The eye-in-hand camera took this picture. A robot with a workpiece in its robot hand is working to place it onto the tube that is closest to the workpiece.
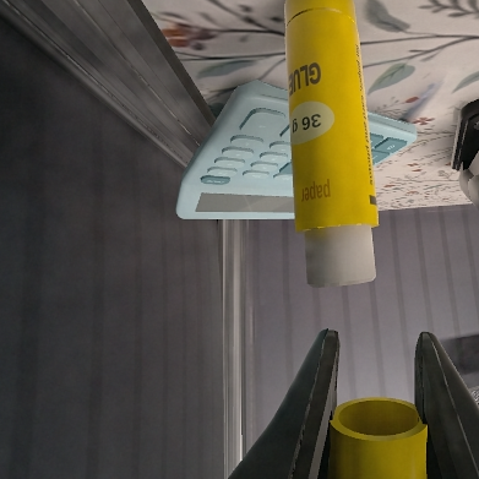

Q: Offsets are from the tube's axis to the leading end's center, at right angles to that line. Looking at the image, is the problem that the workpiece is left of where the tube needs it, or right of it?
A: It's right of it.

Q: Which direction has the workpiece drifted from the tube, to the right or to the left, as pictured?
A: It has drifted to the right.

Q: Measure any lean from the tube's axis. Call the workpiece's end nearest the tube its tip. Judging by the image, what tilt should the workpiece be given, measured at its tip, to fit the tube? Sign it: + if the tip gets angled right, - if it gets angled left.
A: -6°

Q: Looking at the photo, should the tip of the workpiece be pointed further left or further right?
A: It should be pointed further left.

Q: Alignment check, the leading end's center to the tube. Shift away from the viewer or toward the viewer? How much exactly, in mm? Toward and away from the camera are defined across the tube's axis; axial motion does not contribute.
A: Unclear from this view: somewhere between 14 mm toward and 3 mm away. I'd look again from closer, or from another side.
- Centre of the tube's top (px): (342, 283)
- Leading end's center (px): (378, 415)
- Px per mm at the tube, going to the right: 3.5
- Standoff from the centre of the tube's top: 34 mm
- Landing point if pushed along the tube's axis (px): (365, 280)
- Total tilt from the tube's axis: 6°
